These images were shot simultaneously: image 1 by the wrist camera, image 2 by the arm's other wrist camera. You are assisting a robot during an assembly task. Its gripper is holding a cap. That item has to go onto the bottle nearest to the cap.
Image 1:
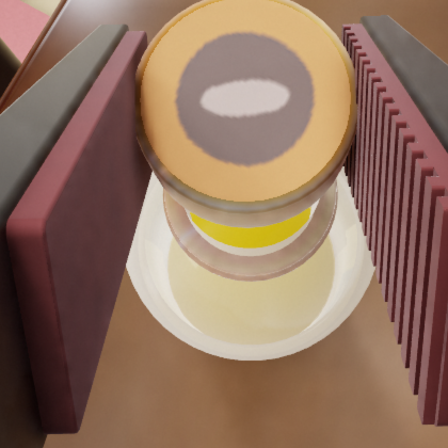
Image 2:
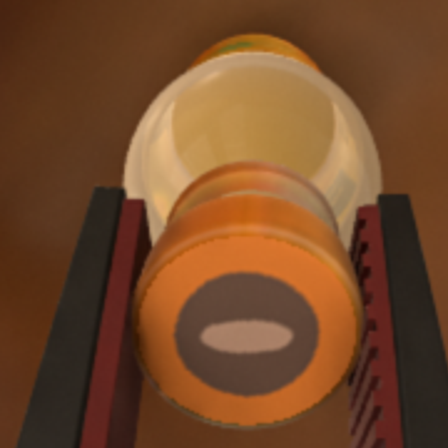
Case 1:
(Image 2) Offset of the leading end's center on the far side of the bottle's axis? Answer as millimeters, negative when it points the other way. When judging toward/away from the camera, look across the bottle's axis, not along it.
-4
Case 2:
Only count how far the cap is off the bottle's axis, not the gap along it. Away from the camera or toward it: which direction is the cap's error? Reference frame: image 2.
Toward the camera.
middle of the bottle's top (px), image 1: (250, 188)
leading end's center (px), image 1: (246, 124)
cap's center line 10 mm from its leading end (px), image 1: (245, 105)
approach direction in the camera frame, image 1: [0.02, 0.15, 0.99]
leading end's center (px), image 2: (248, 295)
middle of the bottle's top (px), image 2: (251, 255)
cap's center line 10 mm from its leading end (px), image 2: (247, 324)
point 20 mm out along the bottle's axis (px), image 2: (251, 297)
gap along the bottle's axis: 29 mm
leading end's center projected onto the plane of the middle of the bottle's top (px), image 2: (249, 234)
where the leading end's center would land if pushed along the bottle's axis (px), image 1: (247, 167)
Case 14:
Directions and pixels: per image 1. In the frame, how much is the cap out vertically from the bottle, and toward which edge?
4 mm, toward the top edge
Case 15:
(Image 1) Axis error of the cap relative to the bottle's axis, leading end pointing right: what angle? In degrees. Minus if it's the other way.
1
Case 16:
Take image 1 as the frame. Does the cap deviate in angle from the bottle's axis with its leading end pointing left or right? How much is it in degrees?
right, 1 deg
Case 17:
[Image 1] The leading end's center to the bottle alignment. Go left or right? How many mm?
right, 1 mm
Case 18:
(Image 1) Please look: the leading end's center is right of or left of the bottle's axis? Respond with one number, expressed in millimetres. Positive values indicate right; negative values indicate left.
-1
